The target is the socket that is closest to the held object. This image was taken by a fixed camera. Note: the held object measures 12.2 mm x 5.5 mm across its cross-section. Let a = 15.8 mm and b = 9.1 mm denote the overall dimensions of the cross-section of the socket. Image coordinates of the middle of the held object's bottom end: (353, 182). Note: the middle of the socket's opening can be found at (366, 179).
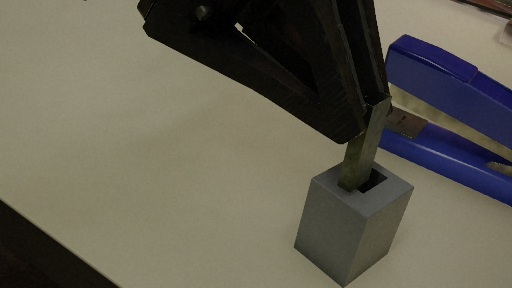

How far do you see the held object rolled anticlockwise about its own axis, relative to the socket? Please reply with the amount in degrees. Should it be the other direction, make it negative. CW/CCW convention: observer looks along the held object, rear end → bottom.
4
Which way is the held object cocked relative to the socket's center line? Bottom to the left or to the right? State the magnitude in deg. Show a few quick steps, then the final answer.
Bottom at (353, 182)
30 mm back along its center line: (372, 109)
If it were straight, that would be at (375, 111)
The difference has a component of 3.5 px to the left
At about 3.14 px/mm, that's 3.5 / 3.14 = 1.1 mm
Its rear end leans asin(1.1 / 30) = 2° that way, so its bottom points to the right
=> 2° right
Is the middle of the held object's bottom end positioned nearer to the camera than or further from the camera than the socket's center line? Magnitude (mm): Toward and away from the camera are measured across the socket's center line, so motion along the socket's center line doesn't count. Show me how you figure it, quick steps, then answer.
Bottom at (353, 182), socket at (366, 179)
Gap along the axis ≈ 1.2 mm
Pushed straight in, it lands at (352, 185)
Its miss has a component of 10.1 px nearer to the camera
Scale that way ≈ 1.62 px/mm
Offset = 10.1 / 1.62 = 6.2 mm
=> 6.2 mm nearer
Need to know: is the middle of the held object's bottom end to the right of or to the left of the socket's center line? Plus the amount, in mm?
4.0 mm left
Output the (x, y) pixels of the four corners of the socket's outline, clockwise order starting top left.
(343, 180), (368, 165), (388, 178), (363, 193)
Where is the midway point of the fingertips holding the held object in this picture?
(364, 124)
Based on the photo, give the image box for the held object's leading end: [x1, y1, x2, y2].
[337, 172, 368, 193]
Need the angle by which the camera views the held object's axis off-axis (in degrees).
56
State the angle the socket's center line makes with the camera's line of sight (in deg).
55
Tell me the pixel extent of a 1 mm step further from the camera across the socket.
1.6
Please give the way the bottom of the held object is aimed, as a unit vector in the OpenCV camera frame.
[-0.12, 0.84, 0.54]
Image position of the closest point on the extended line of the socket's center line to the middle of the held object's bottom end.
(366, 176)
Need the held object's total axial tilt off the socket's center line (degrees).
3
